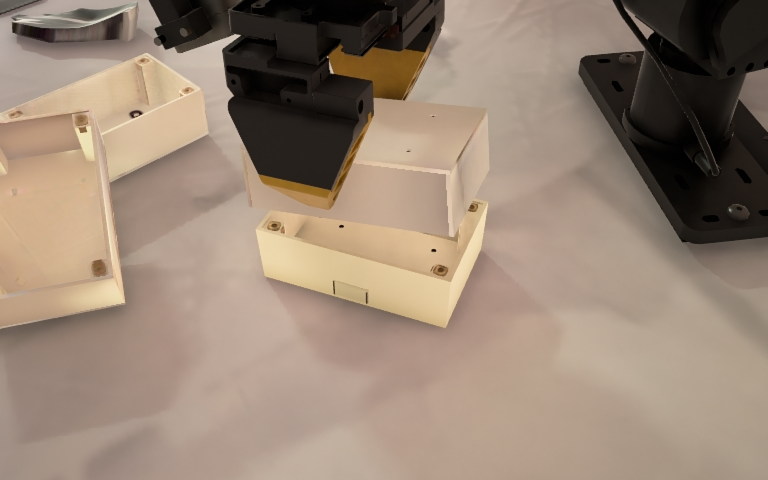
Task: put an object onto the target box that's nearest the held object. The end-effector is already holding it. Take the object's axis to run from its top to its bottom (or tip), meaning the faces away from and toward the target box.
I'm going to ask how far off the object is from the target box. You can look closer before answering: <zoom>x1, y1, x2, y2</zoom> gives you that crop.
<zoom>80, 0, 540, 460</zoom>
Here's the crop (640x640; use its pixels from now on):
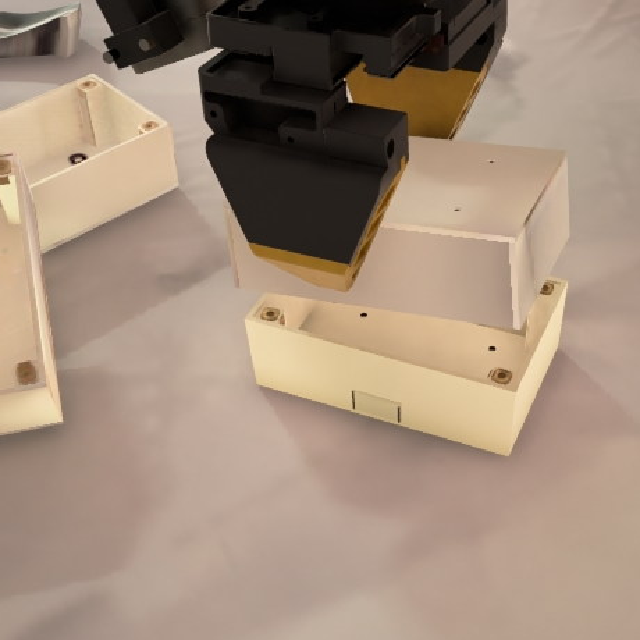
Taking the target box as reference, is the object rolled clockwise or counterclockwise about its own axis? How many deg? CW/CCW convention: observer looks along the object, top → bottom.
1° counterclockwise
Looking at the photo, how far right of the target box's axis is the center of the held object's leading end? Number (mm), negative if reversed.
-1
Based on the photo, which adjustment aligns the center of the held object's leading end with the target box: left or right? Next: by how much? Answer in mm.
1 mm right
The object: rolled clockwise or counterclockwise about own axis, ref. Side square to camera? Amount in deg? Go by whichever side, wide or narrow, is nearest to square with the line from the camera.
24° clockwise
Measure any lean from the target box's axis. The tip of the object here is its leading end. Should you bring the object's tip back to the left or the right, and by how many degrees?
The left, 4°
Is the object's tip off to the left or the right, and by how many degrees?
The right, 4°
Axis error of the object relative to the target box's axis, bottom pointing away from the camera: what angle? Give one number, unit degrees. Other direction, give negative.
-8
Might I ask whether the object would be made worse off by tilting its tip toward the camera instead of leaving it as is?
Yes
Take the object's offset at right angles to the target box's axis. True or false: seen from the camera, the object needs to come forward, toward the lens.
False
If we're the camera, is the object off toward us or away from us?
toward us
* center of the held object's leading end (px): (405, 260)
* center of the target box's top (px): (409, 299)
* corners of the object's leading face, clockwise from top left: (311, 204), (569, 234), (520, 329), (234, 287)
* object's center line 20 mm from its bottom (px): (401, 214)
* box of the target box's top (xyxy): [243, 220, 568, 393]
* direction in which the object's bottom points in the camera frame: [0.07, 0.83, 0.56]
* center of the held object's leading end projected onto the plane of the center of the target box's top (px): (406, 304)
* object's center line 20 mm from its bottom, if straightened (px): (404, 218)
